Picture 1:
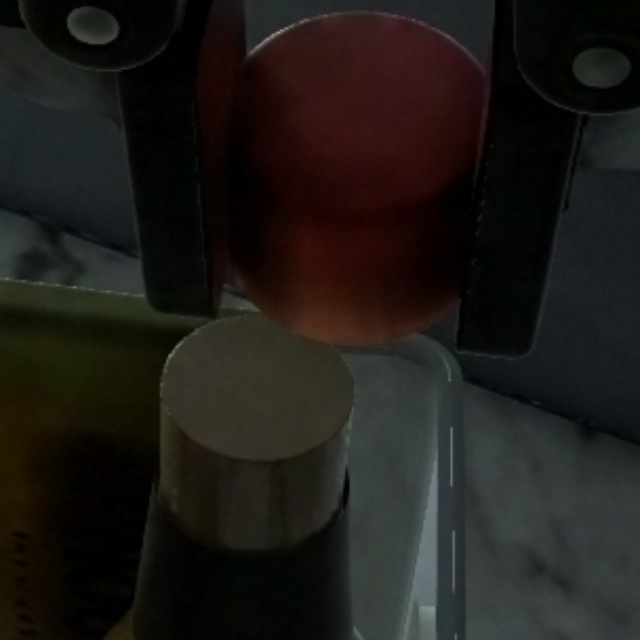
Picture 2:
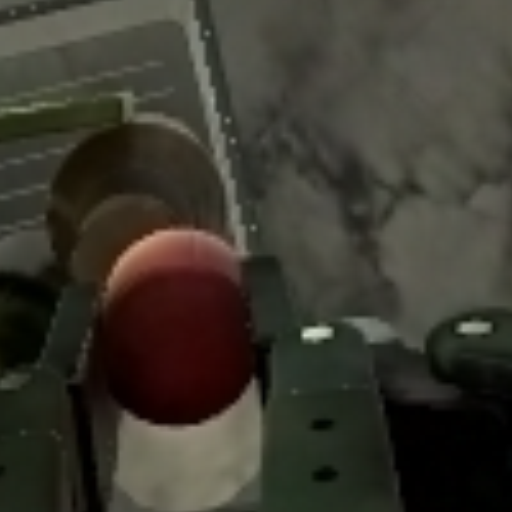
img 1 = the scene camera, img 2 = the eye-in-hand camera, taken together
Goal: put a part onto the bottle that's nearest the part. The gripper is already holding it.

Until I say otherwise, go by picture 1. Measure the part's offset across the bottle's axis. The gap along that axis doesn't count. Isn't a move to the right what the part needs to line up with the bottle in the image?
No

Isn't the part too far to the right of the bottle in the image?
Yes

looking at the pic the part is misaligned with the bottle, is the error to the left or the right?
to the right

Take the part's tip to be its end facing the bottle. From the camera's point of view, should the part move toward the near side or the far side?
Toward the far side.

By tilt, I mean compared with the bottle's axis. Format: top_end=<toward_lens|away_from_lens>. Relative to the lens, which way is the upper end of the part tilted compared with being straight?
top_end=toward_lens
